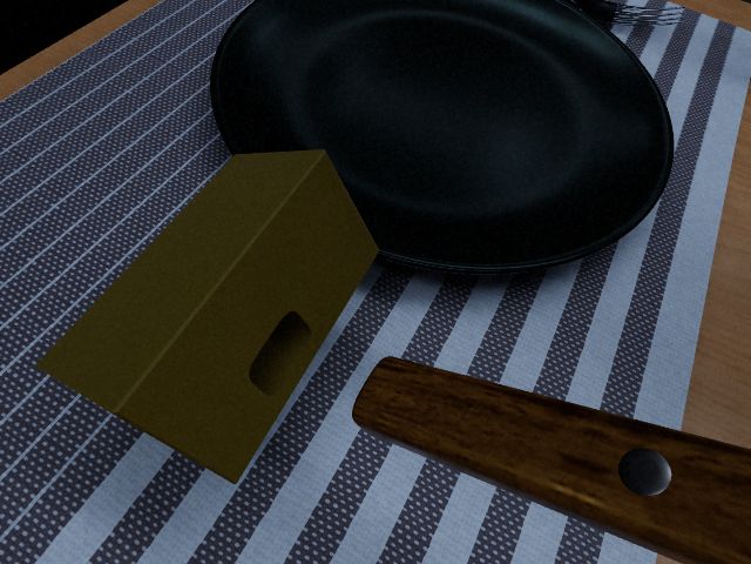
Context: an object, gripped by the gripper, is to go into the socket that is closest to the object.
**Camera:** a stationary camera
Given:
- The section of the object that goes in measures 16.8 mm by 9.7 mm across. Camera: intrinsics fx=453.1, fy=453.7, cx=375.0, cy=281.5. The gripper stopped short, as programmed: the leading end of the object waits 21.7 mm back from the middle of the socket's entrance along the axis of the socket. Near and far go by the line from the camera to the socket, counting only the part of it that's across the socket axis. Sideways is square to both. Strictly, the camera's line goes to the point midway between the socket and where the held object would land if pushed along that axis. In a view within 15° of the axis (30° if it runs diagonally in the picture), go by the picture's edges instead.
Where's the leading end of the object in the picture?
[371, 391]
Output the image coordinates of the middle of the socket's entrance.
[282, 352]
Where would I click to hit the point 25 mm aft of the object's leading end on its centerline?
[460, 421]
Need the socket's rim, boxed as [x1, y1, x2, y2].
[249, 311, 310, 394]
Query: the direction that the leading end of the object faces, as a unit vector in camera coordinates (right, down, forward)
[-0.66, -0.04, 0.75]
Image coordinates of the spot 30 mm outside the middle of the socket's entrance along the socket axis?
[385, 384]
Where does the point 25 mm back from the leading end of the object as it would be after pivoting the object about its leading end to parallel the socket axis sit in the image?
[474, 425]
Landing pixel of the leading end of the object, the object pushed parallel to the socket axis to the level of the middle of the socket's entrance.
[302, 369]
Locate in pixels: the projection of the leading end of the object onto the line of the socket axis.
[352, 374]
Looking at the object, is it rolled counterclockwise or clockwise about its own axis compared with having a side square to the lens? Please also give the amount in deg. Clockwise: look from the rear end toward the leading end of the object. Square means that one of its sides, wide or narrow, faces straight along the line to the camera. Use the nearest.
clockwise, 17°
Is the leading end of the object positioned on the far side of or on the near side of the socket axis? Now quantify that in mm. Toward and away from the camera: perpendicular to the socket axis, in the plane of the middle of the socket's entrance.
far side, 8.9 mm
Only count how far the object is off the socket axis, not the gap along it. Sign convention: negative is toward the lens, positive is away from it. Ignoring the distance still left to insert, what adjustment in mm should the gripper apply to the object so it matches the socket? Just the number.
-8.9
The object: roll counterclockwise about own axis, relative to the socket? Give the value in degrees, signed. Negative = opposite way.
2
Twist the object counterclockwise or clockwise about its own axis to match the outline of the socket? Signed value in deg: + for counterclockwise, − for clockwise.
-2
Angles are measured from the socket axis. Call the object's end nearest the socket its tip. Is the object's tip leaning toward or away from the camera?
It's leaning away from the camera.
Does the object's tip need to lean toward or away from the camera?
It needs to lean toward the camera.
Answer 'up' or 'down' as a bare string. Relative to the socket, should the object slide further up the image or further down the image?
up
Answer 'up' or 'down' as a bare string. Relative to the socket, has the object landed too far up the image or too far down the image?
down
